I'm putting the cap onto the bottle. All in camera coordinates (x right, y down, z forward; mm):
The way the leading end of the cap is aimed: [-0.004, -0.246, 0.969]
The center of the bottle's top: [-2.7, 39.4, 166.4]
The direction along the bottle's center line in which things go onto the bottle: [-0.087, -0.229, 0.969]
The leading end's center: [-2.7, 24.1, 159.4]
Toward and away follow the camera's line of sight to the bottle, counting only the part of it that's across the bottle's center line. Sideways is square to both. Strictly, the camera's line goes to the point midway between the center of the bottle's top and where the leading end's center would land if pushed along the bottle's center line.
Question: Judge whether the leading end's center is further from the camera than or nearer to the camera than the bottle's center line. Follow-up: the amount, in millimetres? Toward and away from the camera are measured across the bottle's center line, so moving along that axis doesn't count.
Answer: 16 mm nearer
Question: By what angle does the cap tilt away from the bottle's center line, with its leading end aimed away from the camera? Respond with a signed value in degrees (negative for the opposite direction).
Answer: 0
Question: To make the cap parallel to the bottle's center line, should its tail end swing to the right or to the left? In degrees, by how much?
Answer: 5 deg right
